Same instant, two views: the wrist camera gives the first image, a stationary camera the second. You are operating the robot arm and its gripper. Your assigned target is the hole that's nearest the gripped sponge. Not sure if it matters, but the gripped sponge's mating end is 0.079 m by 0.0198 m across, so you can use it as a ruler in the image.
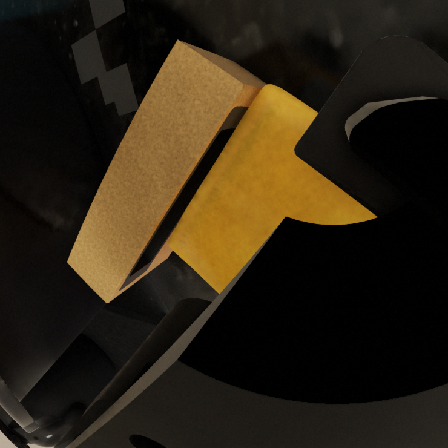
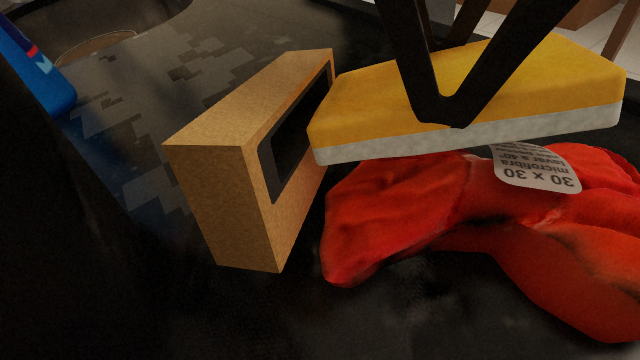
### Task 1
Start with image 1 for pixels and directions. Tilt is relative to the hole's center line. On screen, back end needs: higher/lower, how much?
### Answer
Higher, 2°

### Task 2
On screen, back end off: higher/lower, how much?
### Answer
Lower, 2°

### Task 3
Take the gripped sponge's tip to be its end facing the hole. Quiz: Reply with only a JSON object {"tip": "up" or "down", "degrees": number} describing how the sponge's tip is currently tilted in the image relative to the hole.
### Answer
{"tip": "up", "degrees": 2}

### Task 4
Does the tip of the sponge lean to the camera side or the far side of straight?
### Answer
It leans to the far side, by 10°.

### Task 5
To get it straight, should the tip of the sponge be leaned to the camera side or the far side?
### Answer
Lean it 10° to the camera side.

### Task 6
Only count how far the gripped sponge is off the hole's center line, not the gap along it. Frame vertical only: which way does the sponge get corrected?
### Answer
Toward the bottom

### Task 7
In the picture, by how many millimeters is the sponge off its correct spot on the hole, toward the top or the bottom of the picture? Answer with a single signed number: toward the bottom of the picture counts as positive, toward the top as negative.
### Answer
-23.2 mm
